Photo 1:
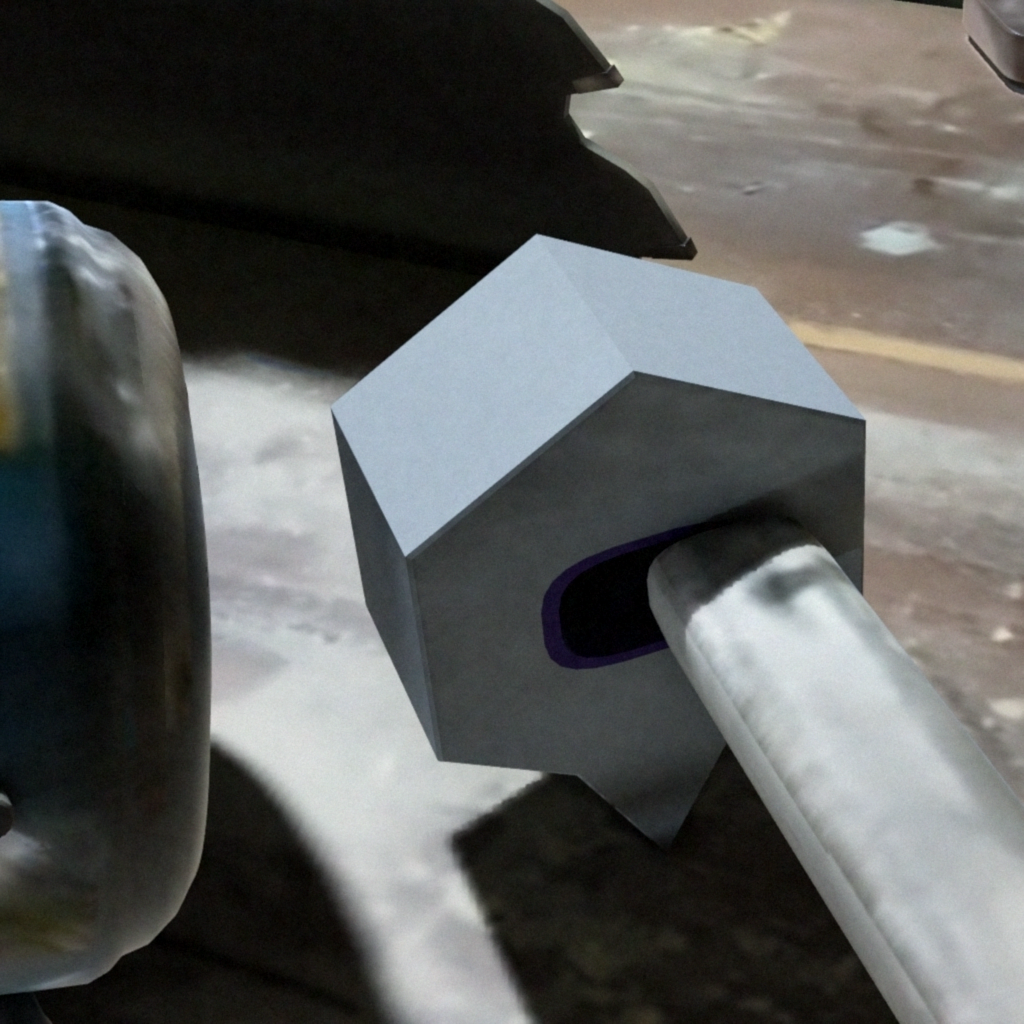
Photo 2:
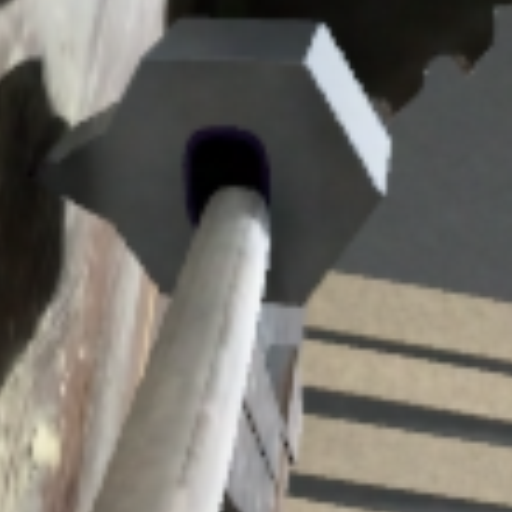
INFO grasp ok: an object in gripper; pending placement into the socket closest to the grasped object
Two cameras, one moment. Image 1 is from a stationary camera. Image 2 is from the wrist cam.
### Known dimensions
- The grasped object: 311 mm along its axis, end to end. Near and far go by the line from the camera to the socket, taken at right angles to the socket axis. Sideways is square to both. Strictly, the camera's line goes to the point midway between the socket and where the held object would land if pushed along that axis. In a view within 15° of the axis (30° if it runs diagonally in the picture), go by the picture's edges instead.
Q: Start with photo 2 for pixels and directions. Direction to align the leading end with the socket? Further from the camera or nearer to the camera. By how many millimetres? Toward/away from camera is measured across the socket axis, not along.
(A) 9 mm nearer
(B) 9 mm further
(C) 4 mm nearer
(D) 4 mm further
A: A
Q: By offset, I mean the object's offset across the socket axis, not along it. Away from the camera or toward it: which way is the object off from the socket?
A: away
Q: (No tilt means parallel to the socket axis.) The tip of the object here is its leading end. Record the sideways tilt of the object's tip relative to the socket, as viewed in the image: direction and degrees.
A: Left, 3°
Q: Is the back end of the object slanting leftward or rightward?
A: It slants rightward.
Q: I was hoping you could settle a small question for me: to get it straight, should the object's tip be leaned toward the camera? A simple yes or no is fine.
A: Yes
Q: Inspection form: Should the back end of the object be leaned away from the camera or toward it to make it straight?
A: The back end should be leaned 3° away from the camera.
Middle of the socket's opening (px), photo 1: (649, 596)
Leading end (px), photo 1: (726, 567)
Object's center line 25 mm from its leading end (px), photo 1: (795, 666)
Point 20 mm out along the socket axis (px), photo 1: (703, 682)
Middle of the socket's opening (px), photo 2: (226, 186)
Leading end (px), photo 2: (238, 230)
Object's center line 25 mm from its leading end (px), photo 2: (225, 275)
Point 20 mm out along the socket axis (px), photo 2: (210, 220)
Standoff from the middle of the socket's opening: 2 mm
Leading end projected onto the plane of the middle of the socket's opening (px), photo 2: (239, 226)
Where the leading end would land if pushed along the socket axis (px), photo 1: (719, 558)
